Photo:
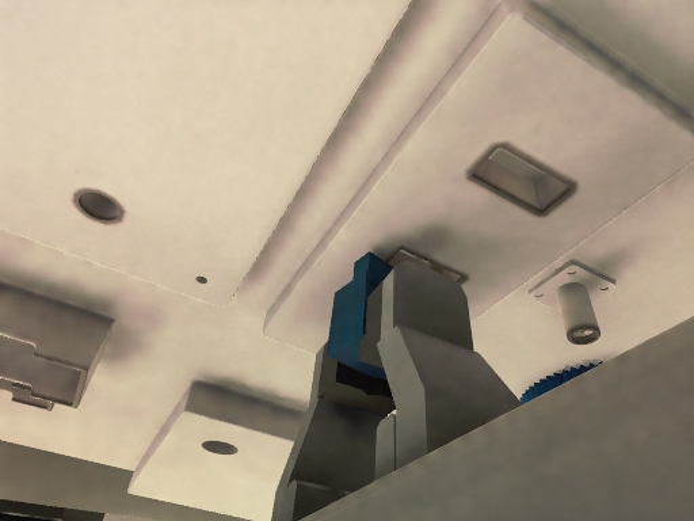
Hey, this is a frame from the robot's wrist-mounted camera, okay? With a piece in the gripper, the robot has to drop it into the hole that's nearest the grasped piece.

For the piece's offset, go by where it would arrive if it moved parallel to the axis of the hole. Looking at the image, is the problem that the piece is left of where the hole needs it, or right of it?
It's left of it.

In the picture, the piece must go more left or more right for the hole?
More right

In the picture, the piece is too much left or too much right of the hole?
Too much left

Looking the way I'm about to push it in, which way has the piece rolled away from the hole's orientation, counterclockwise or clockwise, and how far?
Clockwise, 11.3°.

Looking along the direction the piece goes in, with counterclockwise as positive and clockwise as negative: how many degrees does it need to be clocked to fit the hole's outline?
11.3°

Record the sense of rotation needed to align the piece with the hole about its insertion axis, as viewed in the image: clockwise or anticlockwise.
anticlockwise

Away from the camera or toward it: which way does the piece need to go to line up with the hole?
away

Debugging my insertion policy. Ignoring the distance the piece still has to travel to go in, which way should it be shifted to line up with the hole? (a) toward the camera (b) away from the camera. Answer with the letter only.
b
